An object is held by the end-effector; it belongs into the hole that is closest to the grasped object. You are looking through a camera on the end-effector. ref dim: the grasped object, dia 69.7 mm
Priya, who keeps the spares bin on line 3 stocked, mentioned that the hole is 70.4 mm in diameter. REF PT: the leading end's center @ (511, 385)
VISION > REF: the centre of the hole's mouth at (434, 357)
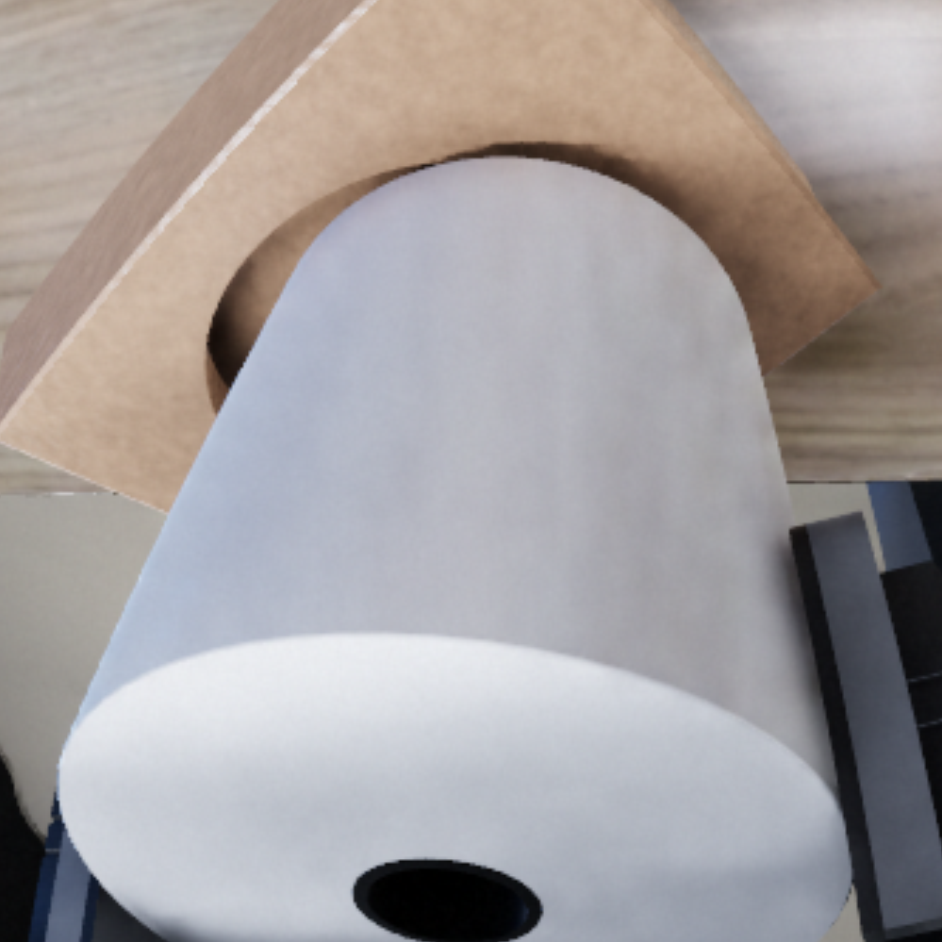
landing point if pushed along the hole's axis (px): (489, 325)
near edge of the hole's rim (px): (369, 176)

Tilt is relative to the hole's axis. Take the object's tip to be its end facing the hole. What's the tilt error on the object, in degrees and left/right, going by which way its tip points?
15° right

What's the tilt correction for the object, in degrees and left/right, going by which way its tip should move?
15° left
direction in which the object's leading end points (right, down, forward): [0.07, -0.62, 0.78]
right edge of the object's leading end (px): (752, 344)

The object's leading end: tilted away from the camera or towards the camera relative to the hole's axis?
away

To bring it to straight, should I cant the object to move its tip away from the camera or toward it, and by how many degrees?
Tip toward the camera, 15°
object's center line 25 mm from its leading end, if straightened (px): (559, 518)
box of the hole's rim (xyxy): [206, 161, 649, 505]

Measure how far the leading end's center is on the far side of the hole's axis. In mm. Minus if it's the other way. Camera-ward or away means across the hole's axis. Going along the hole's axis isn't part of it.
-3

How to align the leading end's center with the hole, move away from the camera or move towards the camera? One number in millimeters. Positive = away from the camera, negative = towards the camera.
3
